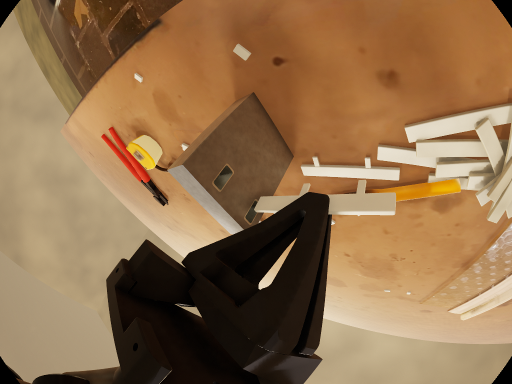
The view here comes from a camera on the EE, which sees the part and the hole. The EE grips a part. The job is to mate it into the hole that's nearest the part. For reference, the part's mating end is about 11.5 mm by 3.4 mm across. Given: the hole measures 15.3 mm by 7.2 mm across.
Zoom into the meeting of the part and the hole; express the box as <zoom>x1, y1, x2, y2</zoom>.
<zoom>220, 150, 320, 250</zoom>
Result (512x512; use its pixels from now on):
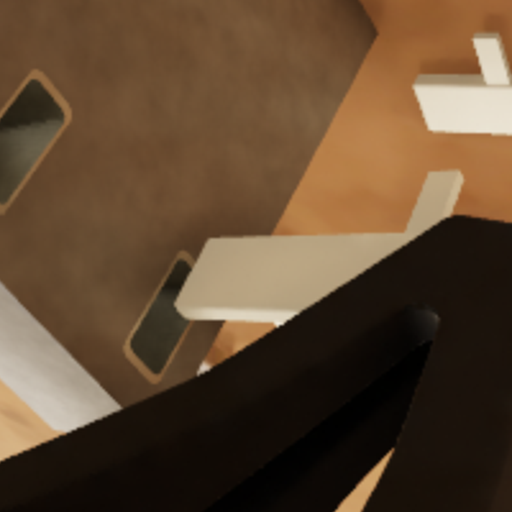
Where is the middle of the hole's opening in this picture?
[169, 316]
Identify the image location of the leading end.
[195, 277]
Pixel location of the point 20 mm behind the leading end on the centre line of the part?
[320, 278]
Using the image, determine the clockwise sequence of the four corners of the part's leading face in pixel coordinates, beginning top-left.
[207, 235], [220, 251], [184, 321], [170, 305]
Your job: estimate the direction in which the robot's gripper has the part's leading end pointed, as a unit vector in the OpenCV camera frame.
[-0.74, 0.03, 0.67]
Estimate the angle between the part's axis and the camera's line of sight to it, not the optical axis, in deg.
48 degrees
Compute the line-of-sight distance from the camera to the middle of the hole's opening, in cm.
14.2 cm
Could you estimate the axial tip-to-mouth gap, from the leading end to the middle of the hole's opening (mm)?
3 mm
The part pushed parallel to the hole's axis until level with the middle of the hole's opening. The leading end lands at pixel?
[177, 277]
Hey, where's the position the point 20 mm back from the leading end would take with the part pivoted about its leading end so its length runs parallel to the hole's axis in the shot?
[318, 277]
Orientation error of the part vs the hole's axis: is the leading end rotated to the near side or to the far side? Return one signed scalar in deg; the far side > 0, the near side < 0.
-1
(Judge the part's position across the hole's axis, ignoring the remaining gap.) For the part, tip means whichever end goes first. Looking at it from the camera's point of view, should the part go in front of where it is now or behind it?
front
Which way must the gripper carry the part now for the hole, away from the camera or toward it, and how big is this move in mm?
Toward the camera, 1 mm.
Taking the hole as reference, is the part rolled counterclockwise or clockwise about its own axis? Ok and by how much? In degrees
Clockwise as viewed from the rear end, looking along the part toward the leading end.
counterclockwise, 2 degrees
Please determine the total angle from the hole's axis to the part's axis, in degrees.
1 degree
